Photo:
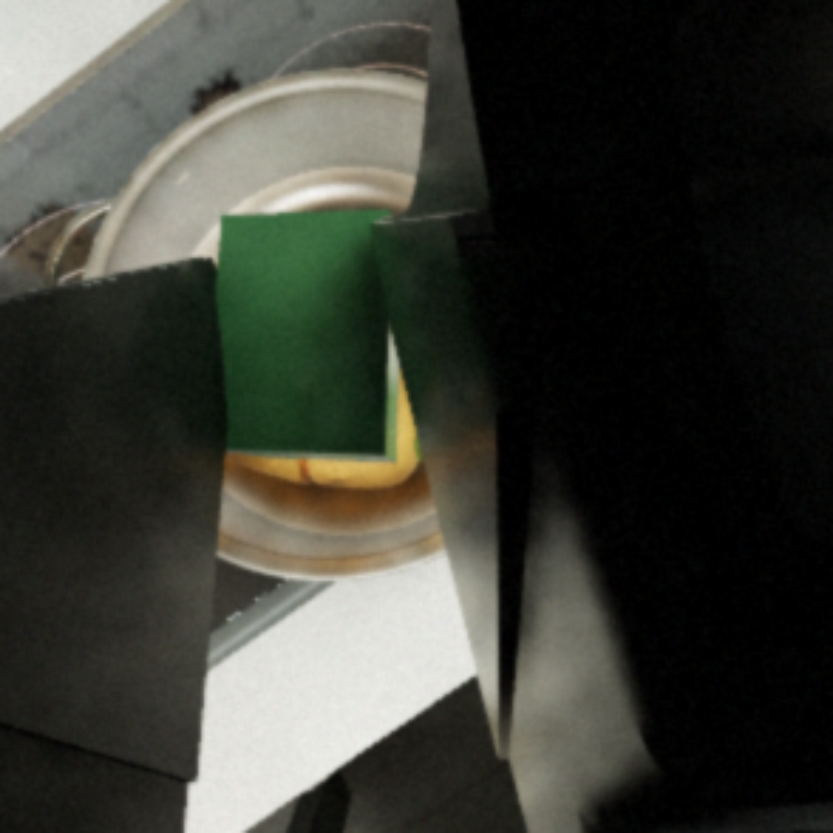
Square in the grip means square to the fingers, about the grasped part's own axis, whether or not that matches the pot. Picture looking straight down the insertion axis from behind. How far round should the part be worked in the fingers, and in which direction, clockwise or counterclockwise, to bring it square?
11° counterclockwise
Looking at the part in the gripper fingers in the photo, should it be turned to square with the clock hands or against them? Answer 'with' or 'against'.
against
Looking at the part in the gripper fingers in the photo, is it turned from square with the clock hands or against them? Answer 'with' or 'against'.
with
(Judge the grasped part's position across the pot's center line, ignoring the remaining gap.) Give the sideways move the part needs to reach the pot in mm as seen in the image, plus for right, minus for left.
-5.3 mm
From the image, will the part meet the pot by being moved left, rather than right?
Yes
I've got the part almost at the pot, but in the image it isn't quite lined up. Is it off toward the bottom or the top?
bottom
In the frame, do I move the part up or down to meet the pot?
up
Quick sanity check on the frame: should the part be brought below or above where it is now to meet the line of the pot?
Above
